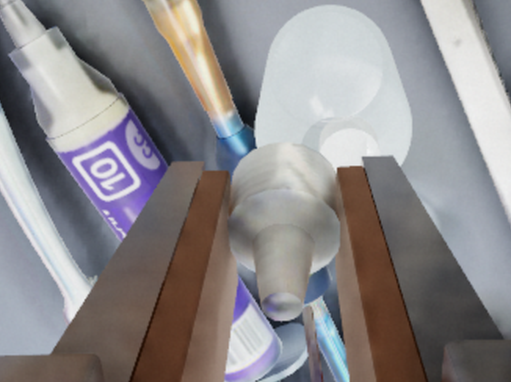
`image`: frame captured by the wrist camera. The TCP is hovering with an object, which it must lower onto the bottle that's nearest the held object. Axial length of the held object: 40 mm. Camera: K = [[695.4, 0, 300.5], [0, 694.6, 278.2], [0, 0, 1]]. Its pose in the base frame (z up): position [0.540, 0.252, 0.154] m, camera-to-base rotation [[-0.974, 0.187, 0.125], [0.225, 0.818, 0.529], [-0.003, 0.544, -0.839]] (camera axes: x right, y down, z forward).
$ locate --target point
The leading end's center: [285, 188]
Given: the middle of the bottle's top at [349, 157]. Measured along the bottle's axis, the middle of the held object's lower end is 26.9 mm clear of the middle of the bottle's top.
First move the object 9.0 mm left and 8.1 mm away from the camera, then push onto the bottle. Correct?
No. That move goes the wrong way. Tilt the object's back end 11 deg toward the camera, pivoting on its leading end. Shift the object 9.0 mm right and 8.1 mm away from the camera. Then push it straight on.

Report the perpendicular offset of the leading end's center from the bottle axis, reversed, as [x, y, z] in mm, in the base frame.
[-7.6, 9.5, 0.0]

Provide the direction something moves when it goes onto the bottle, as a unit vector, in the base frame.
[0.00, 0.00, -1.00]

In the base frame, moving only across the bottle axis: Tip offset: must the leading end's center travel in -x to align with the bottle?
Yes

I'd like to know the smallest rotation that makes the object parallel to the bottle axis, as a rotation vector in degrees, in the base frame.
[10, -2, 0]
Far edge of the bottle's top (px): [350, 185]
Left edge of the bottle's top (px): [319, 159]
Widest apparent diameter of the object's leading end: 107 px
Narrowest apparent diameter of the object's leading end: 87 px
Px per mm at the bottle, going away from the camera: 5.9
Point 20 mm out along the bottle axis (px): [358, 217]
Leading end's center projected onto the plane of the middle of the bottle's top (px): [289, 111]
